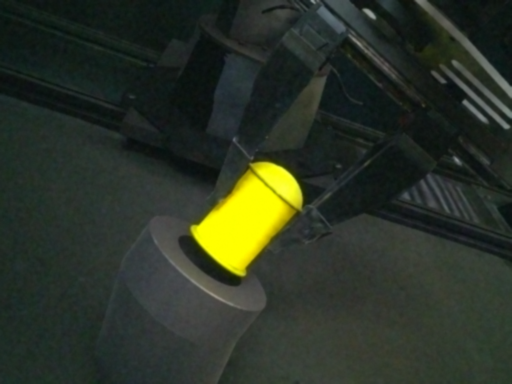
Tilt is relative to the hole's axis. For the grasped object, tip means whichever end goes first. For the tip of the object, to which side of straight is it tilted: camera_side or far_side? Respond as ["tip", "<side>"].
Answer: ["tip", "camera_side"]
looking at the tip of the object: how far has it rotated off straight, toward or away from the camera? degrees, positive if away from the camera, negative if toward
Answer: -5.6°
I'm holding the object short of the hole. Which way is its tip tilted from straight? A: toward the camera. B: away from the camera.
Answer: A
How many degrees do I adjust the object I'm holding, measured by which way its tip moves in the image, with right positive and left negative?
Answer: 4.5°
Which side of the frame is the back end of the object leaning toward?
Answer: Right
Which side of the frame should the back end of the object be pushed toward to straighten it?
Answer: Left
